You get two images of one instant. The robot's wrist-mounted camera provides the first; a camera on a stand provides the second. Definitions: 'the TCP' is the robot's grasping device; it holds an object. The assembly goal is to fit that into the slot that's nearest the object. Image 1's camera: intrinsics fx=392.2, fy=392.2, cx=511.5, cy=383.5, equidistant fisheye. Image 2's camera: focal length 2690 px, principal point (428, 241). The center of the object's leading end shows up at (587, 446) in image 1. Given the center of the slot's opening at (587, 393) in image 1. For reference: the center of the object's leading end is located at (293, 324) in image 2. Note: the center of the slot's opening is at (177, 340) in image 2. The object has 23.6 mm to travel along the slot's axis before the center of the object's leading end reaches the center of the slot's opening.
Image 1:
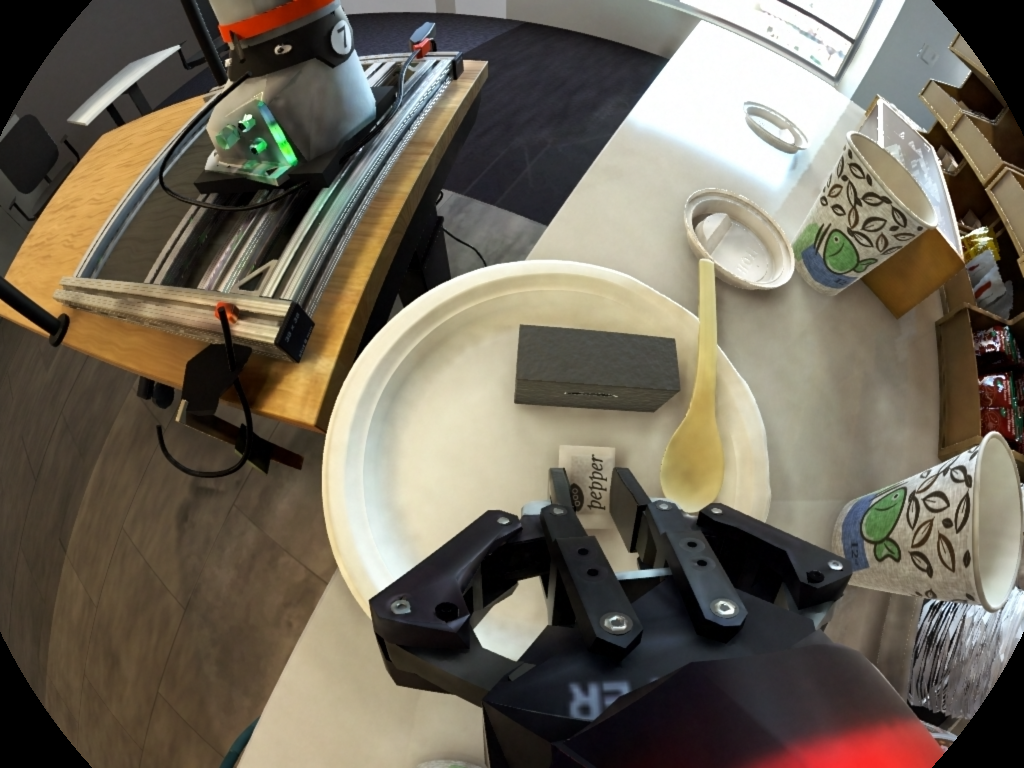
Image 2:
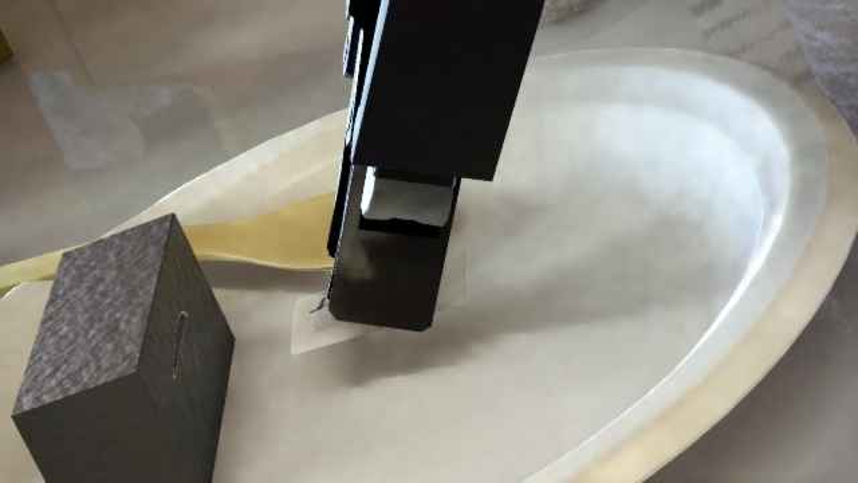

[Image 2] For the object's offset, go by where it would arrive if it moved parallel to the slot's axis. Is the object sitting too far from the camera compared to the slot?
Yes

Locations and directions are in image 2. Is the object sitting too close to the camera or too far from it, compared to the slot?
Too far

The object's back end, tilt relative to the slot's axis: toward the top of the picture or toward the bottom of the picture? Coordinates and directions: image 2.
down

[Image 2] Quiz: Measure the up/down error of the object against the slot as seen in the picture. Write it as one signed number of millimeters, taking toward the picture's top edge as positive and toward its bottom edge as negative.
-5.0 mm

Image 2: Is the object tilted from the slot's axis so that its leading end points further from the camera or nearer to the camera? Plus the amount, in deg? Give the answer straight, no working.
1.2° nearer
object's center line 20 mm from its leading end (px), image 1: (586, 489)
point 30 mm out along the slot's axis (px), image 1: (586, 457)
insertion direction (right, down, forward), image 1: [0.07, -0.93, 0.35]
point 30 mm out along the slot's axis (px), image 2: (309, 292)
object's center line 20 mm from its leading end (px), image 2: (384, 296)
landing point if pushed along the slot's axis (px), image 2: (190, 361)
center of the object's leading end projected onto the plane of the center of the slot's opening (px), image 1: (588, 398)

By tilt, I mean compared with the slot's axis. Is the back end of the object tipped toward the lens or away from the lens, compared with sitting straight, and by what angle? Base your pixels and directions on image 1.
Away from the lens, 2.9°
